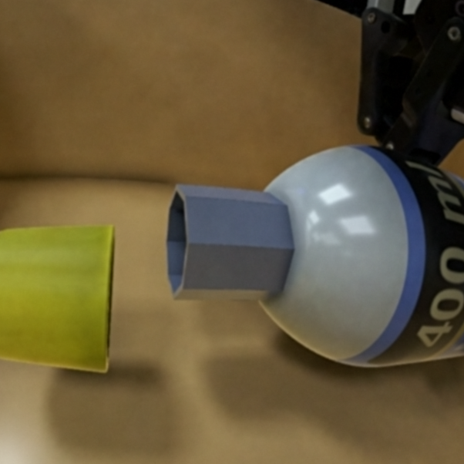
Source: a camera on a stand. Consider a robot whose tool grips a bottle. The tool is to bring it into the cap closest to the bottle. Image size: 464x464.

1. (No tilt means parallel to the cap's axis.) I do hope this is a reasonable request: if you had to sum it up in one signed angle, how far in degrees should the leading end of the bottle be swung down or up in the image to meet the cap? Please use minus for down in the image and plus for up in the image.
+3°

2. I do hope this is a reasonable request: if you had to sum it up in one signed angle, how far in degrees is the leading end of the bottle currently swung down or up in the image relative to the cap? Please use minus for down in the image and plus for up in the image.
-3°

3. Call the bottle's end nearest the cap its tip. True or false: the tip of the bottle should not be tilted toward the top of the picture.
False

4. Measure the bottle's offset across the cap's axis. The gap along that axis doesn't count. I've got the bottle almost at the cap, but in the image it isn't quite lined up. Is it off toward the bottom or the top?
top

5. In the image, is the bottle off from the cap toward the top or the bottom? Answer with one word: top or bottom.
top

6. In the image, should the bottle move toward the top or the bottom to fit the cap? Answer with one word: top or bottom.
bottom

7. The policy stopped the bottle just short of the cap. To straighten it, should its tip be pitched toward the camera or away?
Its tip should be pitched away from the camera.
